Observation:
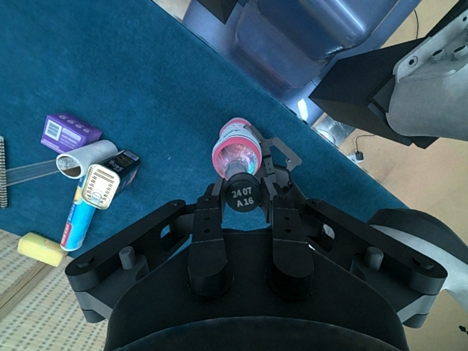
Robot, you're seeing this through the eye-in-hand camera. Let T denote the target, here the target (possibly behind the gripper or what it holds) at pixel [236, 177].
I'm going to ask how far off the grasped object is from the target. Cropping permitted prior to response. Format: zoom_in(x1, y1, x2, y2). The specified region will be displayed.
zoom_in(180, 140, 280, 240)
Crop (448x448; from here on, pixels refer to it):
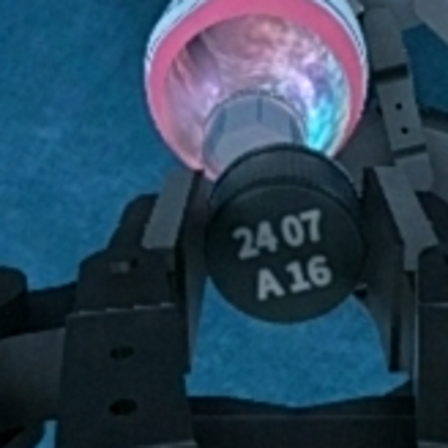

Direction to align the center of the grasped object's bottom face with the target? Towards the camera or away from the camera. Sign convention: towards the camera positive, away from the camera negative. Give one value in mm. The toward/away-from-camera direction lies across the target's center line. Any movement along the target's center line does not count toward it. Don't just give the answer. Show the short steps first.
Leading end at [283, 214], target at [254, 168]
Gap along the axis ≈ 30.0 mm
Pushed straight on, it lands at [280, 149]
Its miss has a component of 18.0 px towards the camera
Scale that way ≈ 3.76 px/mm
Offset = 18.0 / 3.76 = 4.8 mm
=> -4.8

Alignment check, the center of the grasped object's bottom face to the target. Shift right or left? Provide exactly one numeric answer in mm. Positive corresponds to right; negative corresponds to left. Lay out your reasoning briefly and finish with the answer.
Leading end at [283, 214], target at [254, 168]
Gap along the axis ≈ 30.0 mm
Pushed straight on, it lands at [280, 149]
Its miss has a component of 26.0 px right
Scale that way ≈ 4.21 px/mm
Offset = 26.0 / 4.21 = 6.2 mm
=> -6.2

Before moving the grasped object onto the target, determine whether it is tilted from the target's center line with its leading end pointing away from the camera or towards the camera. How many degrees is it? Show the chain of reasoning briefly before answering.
Leading end at [283, 214]
10 mm back along its center line: [284, 235]
If it were straight, that would be at [285, 240]
The difference has a component of 5.1 px towards the camera
At about 4.45 px/mm, that's 5.1 / 4.45 = 1.1 mm
Its tail end leans asin(1.1 / 10) = 6° that way, so its leading end points away from the camera
=> 6 degrees away

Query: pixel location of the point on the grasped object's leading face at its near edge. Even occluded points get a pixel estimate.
[282, 141]

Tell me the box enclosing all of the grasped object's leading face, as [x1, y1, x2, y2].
[207, 141, 360, 282]

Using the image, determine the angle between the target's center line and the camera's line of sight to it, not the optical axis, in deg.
27

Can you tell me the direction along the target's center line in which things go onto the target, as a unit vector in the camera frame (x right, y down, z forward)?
[0.02, -0.45, 0.89]

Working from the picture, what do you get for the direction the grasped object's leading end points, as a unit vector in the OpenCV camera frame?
[0.03, -0.34, 0.94]

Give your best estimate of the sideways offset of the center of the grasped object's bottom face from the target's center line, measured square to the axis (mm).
7.8
